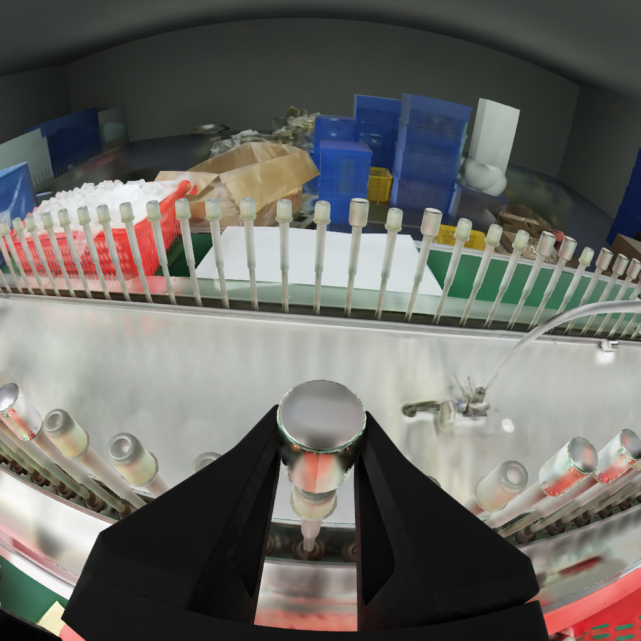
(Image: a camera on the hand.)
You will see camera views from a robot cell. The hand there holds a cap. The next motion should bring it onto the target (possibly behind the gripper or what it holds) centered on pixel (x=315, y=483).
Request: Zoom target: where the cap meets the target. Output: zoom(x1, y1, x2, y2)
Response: zoom(250, 390, 420, 560)
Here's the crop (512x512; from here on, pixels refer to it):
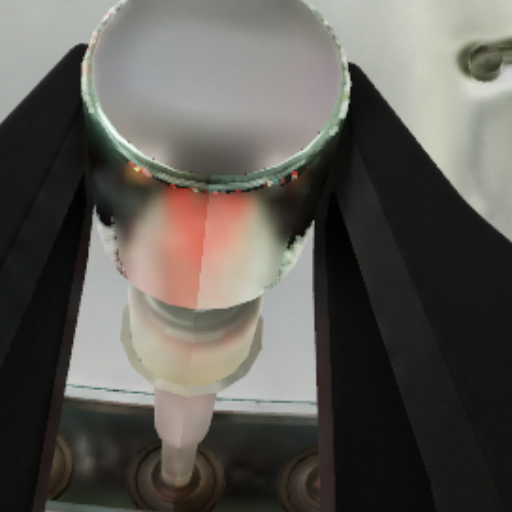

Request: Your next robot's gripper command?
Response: Shift the cap 2 mm farther from the camera. Then guide it straight on.

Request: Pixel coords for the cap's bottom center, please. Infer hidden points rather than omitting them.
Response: (203, 211)

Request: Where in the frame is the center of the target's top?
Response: (197, 279)

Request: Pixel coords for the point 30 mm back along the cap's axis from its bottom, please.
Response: (216, 79)

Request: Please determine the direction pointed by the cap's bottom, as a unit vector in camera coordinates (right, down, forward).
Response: [-0.05, 0.76, 0.64]

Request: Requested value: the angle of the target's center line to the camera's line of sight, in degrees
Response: 19°

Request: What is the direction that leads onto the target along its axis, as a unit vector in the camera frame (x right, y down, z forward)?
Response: [-0.05, 0.74, 0.67]

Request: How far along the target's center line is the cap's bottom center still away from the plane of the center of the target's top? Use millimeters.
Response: 31 mm

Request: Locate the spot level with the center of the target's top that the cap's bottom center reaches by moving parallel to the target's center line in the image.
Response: (194, 293)
